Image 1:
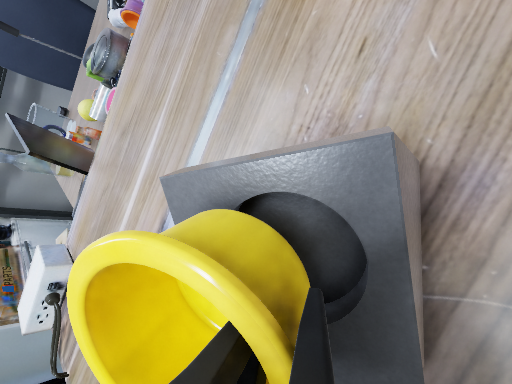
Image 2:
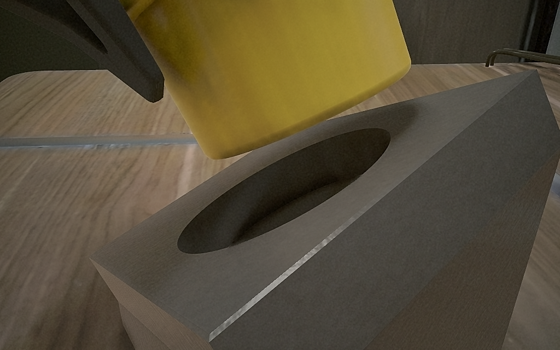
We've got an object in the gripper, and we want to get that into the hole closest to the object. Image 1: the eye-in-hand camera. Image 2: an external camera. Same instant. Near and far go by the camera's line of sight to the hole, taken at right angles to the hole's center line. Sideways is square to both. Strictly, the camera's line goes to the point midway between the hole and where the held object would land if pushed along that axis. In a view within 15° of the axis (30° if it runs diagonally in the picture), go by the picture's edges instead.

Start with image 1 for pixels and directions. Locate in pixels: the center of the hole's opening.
(286, 264)

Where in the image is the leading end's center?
(237, 278)

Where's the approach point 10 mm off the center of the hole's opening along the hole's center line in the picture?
(280, 276)

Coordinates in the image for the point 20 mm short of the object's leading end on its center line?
(213, 308)

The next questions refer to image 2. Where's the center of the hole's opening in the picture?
(280, 184)

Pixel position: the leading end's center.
(307, 114)

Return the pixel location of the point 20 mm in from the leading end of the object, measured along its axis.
(280, 53)

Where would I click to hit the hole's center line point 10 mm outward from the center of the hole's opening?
(265, 155)

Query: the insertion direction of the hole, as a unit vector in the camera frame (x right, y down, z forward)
[0.46, 0.86, 0.22]

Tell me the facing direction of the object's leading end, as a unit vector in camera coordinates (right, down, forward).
[0.41, 0.89, 0.20]

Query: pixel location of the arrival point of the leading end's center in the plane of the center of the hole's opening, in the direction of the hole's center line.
(327, 153)

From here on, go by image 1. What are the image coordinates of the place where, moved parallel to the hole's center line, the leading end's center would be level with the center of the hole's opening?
(248, 261)

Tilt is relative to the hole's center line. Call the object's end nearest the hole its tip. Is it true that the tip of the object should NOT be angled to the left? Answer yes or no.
no

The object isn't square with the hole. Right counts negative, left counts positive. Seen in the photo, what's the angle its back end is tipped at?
3°

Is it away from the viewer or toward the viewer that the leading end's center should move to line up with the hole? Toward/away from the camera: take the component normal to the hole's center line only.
Toward

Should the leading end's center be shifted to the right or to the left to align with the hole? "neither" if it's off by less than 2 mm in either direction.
Right

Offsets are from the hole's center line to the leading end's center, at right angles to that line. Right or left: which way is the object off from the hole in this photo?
It's off to the left.

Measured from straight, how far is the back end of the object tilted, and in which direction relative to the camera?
2°, away from the camera

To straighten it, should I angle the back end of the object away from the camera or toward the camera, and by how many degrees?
Toward the camera, 2 degrees

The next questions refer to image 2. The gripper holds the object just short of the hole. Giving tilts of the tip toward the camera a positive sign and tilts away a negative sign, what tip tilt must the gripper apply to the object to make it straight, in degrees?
-2°

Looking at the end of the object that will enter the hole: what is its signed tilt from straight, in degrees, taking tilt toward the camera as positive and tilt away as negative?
2°

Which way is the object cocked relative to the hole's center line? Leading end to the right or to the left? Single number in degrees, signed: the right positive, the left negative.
-3

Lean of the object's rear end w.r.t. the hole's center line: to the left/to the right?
Right

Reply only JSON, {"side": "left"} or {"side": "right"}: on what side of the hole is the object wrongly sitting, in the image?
{"side": "right"}

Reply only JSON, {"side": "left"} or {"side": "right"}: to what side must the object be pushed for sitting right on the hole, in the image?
{"side": "left"}
